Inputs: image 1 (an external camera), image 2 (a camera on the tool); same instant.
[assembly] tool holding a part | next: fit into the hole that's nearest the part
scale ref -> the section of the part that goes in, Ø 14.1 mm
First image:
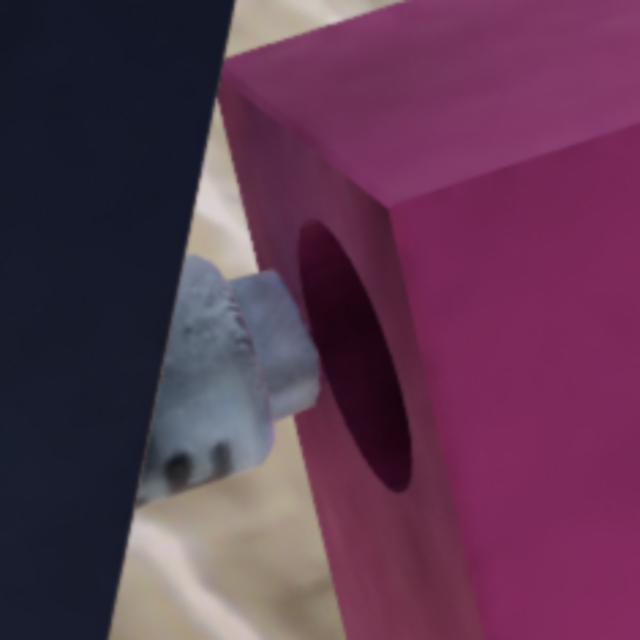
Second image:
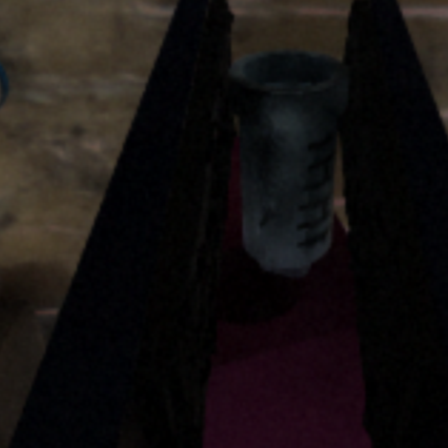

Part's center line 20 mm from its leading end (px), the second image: [288, 152]
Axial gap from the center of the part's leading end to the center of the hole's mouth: 1.5 mm
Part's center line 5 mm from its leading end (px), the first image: [224, 360]

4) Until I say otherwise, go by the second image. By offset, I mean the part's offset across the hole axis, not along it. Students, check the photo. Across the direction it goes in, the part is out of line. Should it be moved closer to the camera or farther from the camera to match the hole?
Closer

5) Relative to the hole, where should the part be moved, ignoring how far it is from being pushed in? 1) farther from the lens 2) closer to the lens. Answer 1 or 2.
2
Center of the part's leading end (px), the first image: [299, 335]
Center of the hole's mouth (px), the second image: [251, 280]
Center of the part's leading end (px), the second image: [287, 263]

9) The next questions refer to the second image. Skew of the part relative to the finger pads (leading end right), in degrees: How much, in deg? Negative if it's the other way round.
1
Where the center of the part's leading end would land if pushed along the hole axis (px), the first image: [321, 328]
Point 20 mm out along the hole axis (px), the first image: [43, 459]
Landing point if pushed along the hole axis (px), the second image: [287, 271]
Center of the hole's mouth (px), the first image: [353, 355]
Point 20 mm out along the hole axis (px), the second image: [247, 169]

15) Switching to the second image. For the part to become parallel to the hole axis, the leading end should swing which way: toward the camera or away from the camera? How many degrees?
0°

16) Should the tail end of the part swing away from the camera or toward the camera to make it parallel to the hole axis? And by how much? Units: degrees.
0°
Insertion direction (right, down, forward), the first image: [0.94, -0.30, 0.14]

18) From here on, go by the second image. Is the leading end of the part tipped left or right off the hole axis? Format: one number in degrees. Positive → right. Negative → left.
-1

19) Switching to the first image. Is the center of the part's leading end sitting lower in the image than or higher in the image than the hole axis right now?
Higher

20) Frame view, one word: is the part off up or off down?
up

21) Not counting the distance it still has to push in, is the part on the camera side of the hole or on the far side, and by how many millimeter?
On the far side, 5.6 mm.

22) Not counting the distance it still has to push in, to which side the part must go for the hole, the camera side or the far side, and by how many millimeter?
To the camera side, 5.6 mm.
